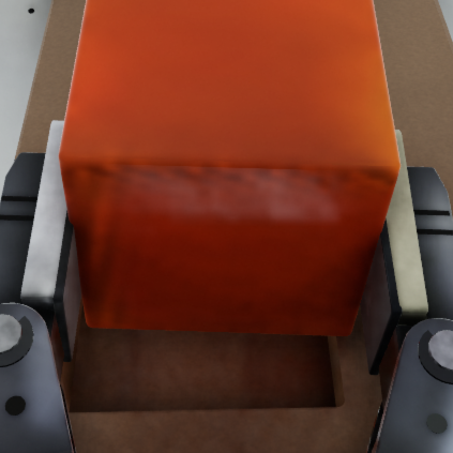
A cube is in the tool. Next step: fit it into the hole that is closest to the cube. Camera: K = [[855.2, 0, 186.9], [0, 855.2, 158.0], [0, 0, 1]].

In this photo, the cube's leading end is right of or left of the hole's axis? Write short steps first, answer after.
Leading end at (219, 226), hole at (197, 290)
Gap along the axis ≈ 6.8 mm
Pushed straight in, it lands at (221, 247)
Its miss has a component of 26.8 px right
Scale that way ≈ 4.87 px/mm
Offset = 26.8 / 4.87 = 5.5 mm
Answer: right
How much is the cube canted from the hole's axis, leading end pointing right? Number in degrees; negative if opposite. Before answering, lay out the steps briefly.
Leading end at (219, 226)
30 mm back along its center line: (225, 125)
If it were straight, that would be at (213, 114)
The difference has a component of 11.1 px right
At about 5.58 px/mm, that's 11.1 / 5.58 = 2.0 mm
Its back end leans asin(2.0 / 30) = 4° that way, so its leading end points left
Answer: -4
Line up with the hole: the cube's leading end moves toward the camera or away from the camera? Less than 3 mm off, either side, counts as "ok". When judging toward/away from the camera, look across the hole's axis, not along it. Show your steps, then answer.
Leading end at (219, 226), hole at (197, 290)
Gap along the axis ≈ 6.8 mm
Pushed straight in, it lands at (221, 247)
Its miss has a component of 40.5 px away from the camera
Scale that way ≈ 3.8 px/mm
Offset = 40.5 / 3.8 = 10.7 mm
Answer: toward
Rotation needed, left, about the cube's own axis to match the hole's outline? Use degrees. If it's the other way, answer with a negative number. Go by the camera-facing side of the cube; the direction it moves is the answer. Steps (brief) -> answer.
Across its leading end, its midline runs from (99, 222) to (340, 229)
Matched to the hole, that would run from (99, 224) to (340, 227)
So it's rolled about 1° left
Answer: -1
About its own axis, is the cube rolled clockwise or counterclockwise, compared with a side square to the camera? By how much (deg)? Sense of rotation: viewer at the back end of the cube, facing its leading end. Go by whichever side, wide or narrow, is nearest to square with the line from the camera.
2 degrees counterclockwise
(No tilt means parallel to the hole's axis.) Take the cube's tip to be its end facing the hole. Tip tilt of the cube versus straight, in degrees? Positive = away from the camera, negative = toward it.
+6°
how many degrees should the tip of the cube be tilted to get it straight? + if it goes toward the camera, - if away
+6°
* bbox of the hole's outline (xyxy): [50, 190, 345, 413]
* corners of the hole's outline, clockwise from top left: (81, 198), (317, 190), (345, 406), (50, 413)
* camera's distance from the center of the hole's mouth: 17.4 cm
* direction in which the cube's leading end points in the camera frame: [0.00, 0.66, 0.75]
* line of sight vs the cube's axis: 37 degrees
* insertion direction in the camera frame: [0.07, 0.72, 0.69]
